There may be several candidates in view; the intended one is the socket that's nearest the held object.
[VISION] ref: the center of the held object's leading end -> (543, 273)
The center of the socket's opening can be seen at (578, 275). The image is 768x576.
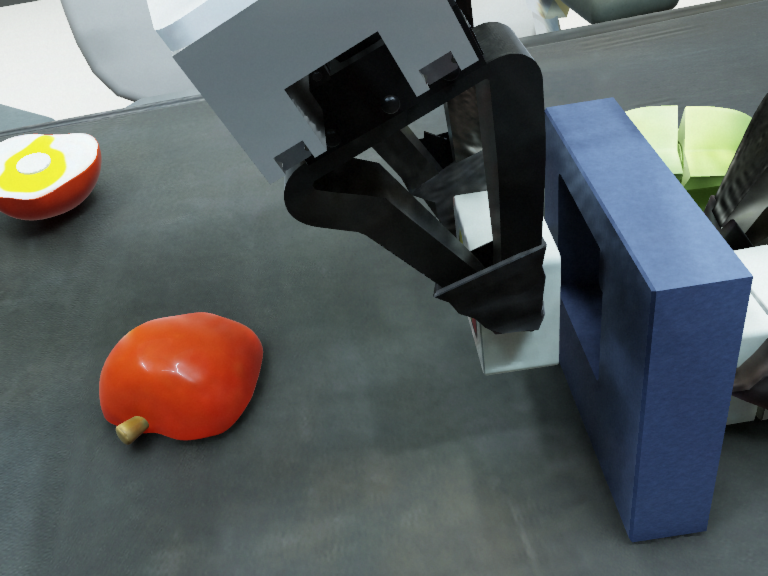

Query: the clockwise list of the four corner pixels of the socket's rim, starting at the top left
(558, 170), (604, 254), (598, 384), (557, 291)

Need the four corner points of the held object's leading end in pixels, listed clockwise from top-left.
(528, 181), (561, 253), (559, 367), (528, 288)

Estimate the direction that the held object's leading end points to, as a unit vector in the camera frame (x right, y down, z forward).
[0.99, -0.14, 0.00]

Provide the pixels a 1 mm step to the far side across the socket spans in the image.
0.8

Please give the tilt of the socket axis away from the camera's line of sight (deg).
77°

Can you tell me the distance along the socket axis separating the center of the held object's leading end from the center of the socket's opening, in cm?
0.99 cm

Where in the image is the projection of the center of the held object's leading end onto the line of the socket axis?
(543, 280)

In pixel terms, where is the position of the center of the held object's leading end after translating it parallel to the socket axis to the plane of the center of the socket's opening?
(578, 267)

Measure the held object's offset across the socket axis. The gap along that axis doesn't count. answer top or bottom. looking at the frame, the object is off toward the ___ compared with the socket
top

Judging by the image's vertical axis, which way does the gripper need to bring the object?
Down

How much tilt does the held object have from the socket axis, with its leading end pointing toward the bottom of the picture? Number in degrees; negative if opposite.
1

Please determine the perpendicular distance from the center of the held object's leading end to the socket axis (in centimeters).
0.30 cm
